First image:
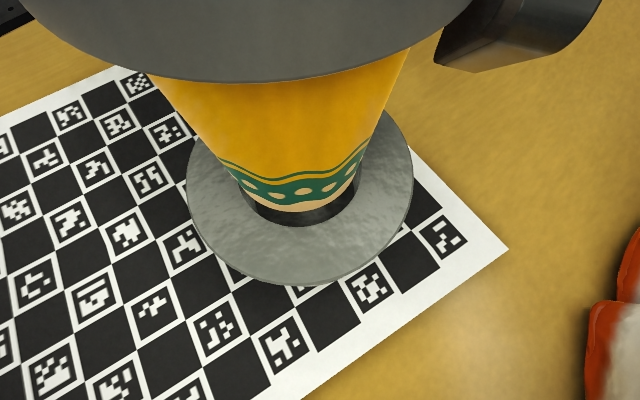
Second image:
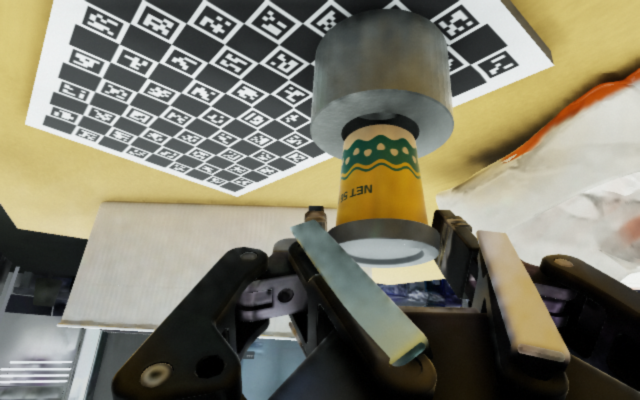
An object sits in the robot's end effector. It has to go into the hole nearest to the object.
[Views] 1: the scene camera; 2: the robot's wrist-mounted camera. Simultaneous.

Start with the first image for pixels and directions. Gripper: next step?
Tilt the object's back end 2.8 degrees toward the camera, pivoting on its leading end. Then guide it straight in.
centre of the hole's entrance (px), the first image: (299, 165)
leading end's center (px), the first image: (296, 155)
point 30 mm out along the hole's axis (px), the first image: (285, 97)
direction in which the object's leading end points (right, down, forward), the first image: [-0.01, 0.38, 0.93]
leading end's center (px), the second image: (378, 144)
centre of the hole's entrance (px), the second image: (379, 134)
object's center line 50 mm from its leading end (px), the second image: (381, 240)
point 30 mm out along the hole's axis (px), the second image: (380, 189)
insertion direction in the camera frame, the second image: [0.05, -0.94, 0.35]
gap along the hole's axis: 6.0 mm
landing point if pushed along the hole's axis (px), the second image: (378, 134)
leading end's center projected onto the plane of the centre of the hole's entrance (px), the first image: (298, 164)
